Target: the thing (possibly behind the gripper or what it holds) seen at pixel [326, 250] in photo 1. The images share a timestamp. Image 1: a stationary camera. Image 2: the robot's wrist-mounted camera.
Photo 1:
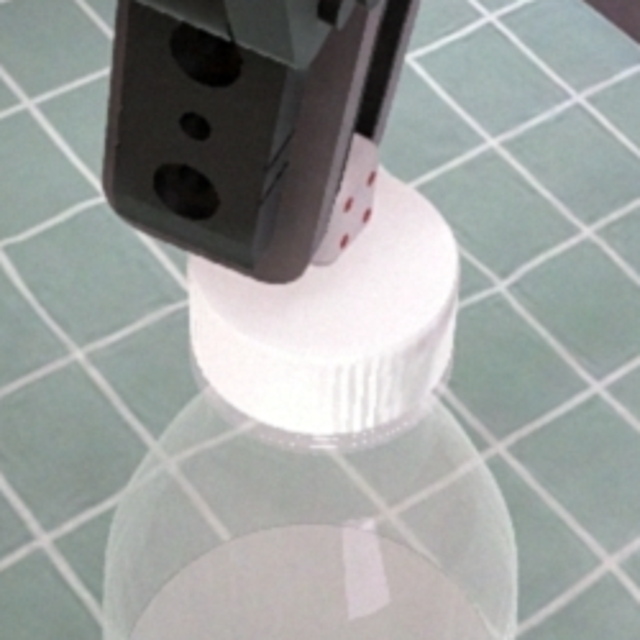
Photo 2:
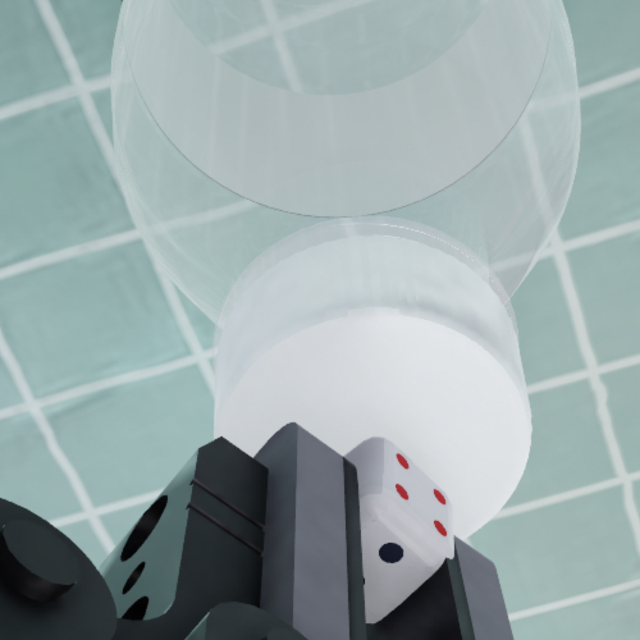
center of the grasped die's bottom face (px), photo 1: [306, 229]

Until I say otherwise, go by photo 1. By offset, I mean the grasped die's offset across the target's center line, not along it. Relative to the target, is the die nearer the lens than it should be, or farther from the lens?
Nearer

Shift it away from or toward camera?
Away
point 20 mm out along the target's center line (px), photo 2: [386, 590]
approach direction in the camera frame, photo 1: [-0.14, 0.57, 0.81]

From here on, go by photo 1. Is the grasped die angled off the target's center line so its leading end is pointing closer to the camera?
yes

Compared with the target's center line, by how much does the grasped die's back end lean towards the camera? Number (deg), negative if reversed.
-5
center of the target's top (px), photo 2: [374, 450]
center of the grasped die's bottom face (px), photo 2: [374, 495]
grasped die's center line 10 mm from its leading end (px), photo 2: [372, 557]
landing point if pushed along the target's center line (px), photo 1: [305, 254]
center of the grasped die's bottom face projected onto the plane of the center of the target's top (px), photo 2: [372, 469]
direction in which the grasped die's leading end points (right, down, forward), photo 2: [0.03, -0.53, 0.85]
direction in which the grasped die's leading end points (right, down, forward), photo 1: [-0.18, 0.65, 0.74]
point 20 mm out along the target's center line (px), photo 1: [331, 115]

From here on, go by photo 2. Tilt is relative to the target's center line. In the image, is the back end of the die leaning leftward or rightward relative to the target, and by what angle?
Leftward, 4°
